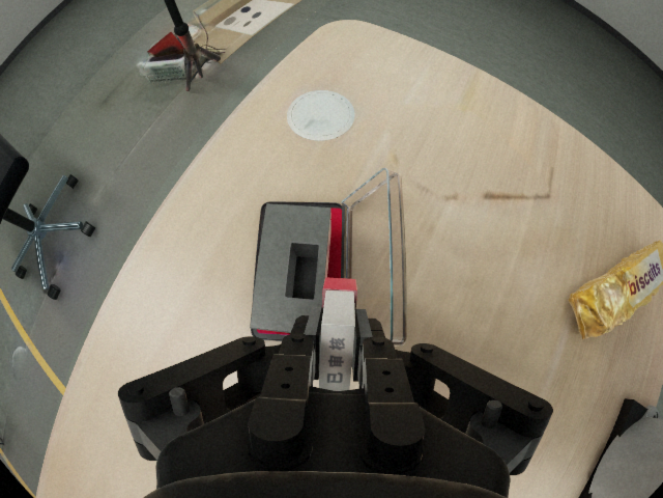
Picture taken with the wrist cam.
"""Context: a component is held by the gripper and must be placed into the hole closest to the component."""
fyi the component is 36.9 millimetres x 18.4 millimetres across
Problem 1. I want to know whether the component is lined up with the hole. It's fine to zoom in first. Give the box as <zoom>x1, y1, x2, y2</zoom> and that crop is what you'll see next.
<zoom>210, 180, 430, 400</zoom>
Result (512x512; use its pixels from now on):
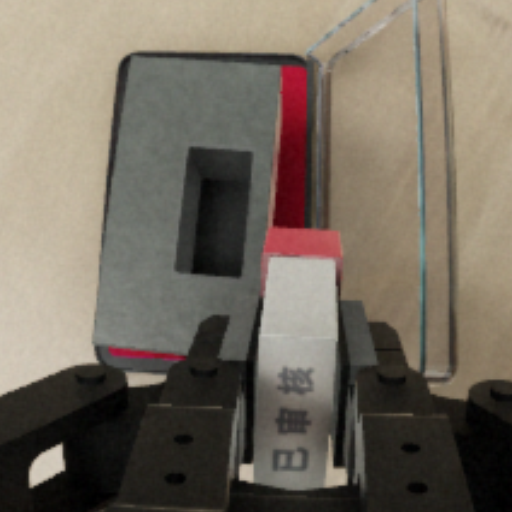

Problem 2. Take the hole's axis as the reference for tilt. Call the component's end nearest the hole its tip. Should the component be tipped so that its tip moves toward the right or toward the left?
Its tip should move toward the left.

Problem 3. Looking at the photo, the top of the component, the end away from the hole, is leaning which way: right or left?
left

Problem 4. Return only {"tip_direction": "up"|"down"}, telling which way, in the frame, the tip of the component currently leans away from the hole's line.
{"tip_direction": "up"}

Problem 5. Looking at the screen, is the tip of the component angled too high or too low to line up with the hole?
Too high

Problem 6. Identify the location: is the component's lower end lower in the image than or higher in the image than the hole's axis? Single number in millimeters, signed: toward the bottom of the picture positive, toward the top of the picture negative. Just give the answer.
26.6

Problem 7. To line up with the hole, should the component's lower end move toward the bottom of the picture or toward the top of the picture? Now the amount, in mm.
26.6 mm up

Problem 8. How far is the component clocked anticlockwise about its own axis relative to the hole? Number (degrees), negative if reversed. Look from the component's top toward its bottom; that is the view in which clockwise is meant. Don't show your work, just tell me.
1

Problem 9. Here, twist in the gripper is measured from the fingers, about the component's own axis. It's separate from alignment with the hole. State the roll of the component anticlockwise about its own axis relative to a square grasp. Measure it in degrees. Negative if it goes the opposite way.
-1

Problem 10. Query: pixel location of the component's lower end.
(299, 296)

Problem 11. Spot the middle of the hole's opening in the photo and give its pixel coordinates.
(214, 211)

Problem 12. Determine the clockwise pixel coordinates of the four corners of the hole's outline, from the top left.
(188, 146), (253, 151), (241, 278), (174, 272)

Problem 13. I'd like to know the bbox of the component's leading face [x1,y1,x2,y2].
[261, 226, 340, 360]

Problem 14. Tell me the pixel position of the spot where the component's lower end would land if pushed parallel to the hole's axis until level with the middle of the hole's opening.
(298, 301)
